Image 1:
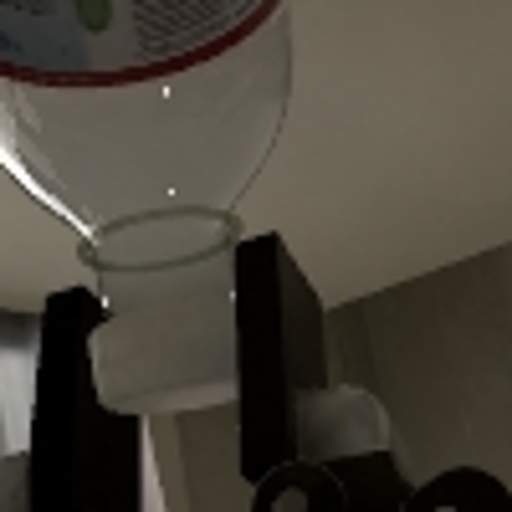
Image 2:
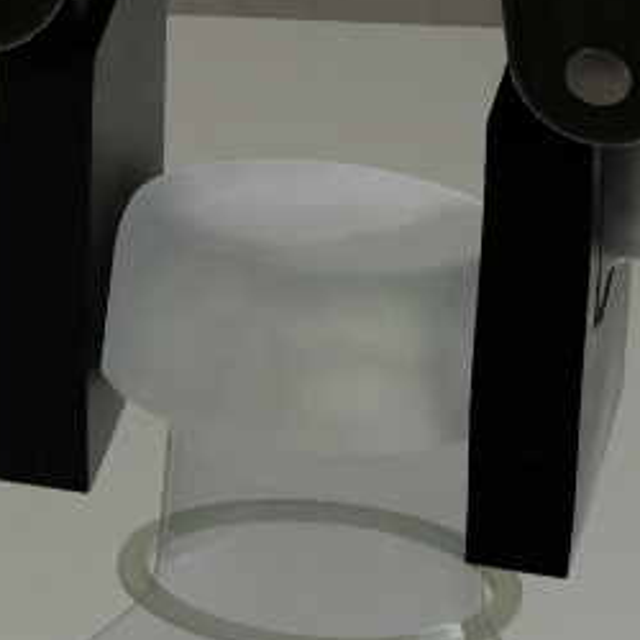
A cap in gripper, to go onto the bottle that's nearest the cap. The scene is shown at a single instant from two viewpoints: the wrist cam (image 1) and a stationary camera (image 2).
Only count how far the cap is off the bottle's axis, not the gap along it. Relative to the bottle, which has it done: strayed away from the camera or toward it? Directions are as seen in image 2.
toward
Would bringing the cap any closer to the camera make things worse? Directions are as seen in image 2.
Yes
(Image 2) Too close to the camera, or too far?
Too close.
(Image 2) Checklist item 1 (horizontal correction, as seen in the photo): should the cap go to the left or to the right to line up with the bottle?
Right
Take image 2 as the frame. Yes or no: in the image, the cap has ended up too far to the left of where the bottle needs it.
Yes
